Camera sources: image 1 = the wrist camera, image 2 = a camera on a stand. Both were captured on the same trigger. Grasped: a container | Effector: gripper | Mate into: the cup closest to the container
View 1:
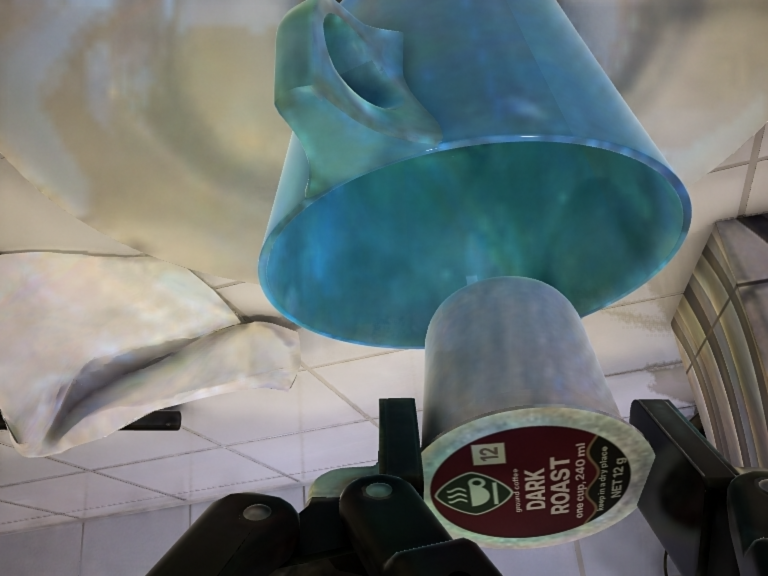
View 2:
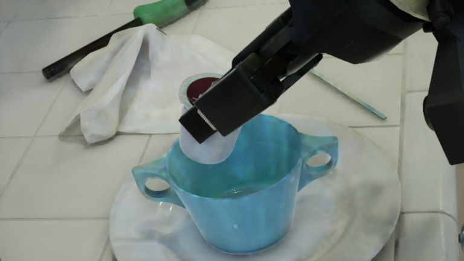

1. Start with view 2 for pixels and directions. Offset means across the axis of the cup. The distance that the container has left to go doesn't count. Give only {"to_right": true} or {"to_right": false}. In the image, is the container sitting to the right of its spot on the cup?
{"to_right": false}
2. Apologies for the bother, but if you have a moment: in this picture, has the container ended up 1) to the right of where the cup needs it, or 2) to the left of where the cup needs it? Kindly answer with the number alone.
2
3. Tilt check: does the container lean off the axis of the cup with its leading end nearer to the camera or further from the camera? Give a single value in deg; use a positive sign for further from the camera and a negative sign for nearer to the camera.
+9
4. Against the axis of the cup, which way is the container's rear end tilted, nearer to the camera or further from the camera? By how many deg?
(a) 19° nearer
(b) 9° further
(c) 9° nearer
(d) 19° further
c
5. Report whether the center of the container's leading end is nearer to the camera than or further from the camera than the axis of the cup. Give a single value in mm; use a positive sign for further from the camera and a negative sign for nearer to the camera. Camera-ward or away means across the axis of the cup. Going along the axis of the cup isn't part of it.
+3.4
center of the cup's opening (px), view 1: [471, 268]
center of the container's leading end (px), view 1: [500, 325]
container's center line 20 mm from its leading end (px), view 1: [511, 388]
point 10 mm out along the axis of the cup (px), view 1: [478, 307]
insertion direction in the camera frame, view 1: [-0.09, -0.89, 0.44]
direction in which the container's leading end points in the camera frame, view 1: [-0.01, -0.68, 0.74]
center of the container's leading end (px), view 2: [204, 147]
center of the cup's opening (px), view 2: [233, 153]
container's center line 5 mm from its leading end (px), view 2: [206, 142]
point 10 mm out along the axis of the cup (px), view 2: [231, 142]
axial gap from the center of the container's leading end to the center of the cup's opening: 7.7 mm
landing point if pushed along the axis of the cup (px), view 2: [206, 156]
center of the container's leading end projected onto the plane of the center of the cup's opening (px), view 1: [495, 297]
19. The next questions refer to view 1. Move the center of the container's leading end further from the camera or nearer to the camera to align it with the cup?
nearer
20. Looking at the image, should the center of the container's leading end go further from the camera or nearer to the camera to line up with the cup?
nearer
